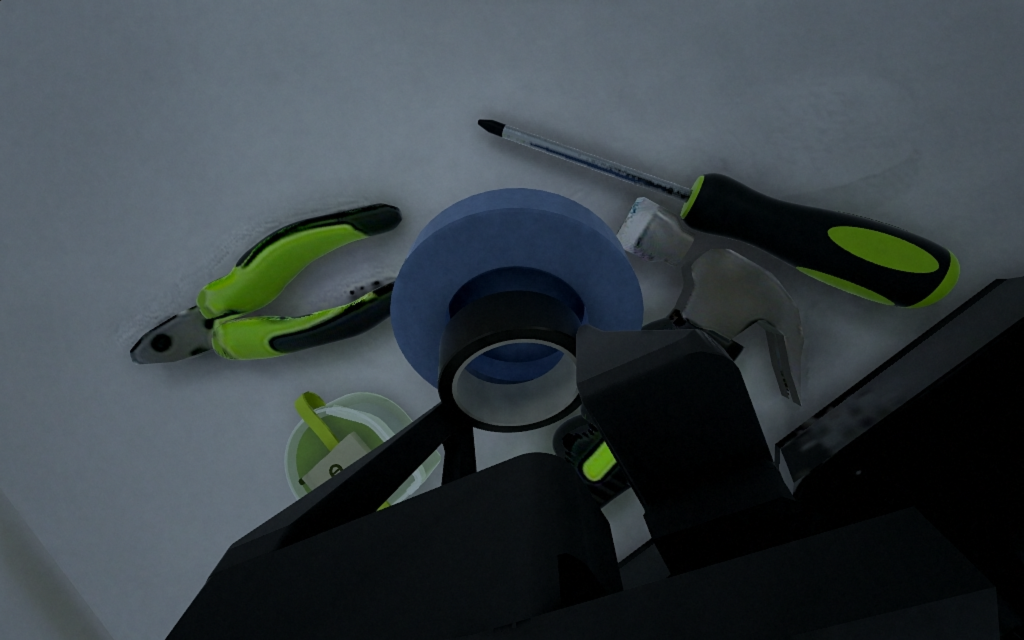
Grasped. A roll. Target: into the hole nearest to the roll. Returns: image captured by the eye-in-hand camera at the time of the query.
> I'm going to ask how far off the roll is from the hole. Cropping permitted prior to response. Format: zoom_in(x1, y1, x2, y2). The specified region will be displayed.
zoom_in(400, 160, 660, 420)
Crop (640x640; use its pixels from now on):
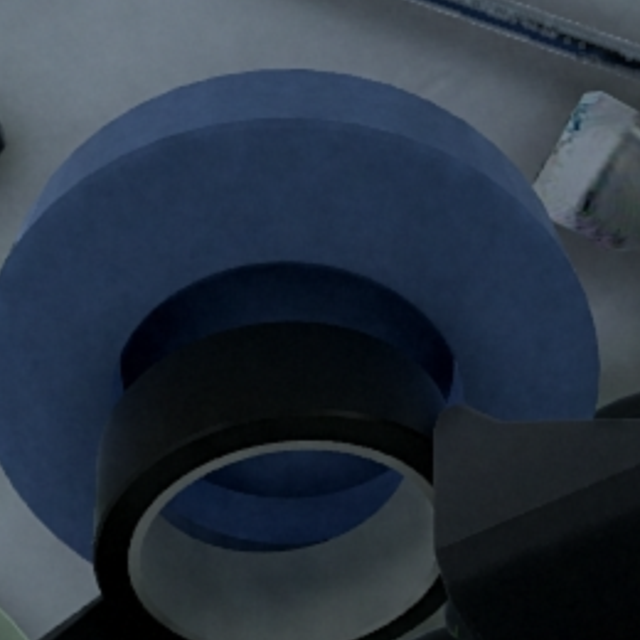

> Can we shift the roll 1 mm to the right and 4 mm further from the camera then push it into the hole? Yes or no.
No. That move goes the wrong way. Tilt the roll's back end 7° to the left and 4° nearer to the camera, pivoting on its leading end. Move the roll 1 mm to the right and 4 mm nearer to the camera. Then guide it straight in.
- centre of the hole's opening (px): [286, 417]
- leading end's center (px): [276, 462]
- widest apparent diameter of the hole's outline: 354 px
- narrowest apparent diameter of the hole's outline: 280 px
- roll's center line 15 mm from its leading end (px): [288, 541]
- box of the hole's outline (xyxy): [109, 262, 463, 543]
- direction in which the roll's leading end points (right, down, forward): [-0.10, -0.65, 0.76]
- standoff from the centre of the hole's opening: 6 mm
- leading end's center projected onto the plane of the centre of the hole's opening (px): [277, 435]
